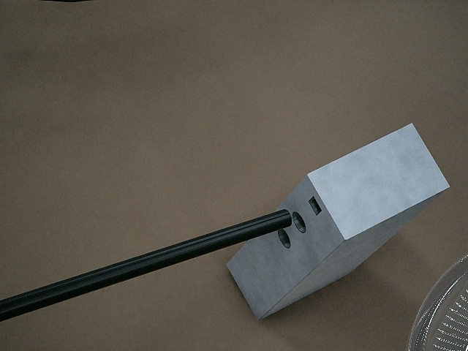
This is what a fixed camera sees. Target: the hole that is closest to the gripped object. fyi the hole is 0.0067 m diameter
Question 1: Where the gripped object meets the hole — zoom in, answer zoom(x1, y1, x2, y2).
zoom(200, 170, 330, 300)
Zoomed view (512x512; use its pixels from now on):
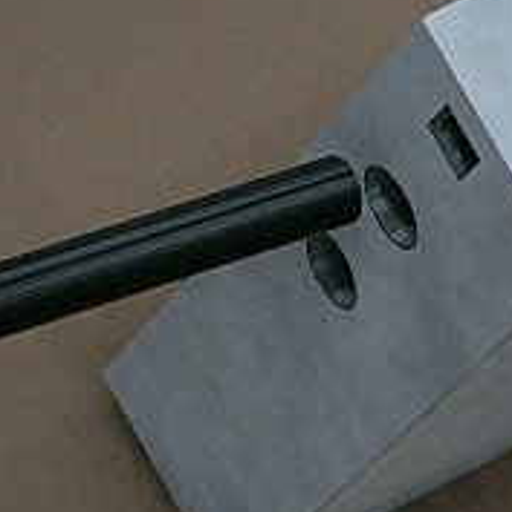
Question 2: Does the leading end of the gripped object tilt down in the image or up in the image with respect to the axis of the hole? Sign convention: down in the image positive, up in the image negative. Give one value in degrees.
7
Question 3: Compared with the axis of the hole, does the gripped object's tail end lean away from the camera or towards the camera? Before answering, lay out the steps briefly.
If it were straight, the gripped object would be seen about 66° from end-on
It's seen about 55° from end-on
Its tail end leans 66 - 55 = 11° towards the camera, so its leading end points away from the camera
So: Towards
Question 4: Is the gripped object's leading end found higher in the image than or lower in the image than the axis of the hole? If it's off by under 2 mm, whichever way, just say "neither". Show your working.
Leading end at [339, 189], hole at [390, 207]
Gap along the axis ≈ 3.5 mm
Pushed straight in, it lands at [375, 172]
Its miss has a component of 38.4 px up in the image
Scale that way ≈ 12.45 px/mm
Offset = 38.4 / 12.45 = 3.1 mm
So: Higher
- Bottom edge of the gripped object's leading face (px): [352, 223]
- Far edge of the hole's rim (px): [375, 215]
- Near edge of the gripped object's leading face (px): [359, 181]
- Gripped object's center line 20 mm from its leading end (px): [140, 254]
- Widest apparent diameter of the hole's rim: 84 px
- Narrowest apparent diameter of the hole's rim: 34 px
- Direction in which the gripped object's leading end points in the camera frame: [0.80, -0.24, 0.55]
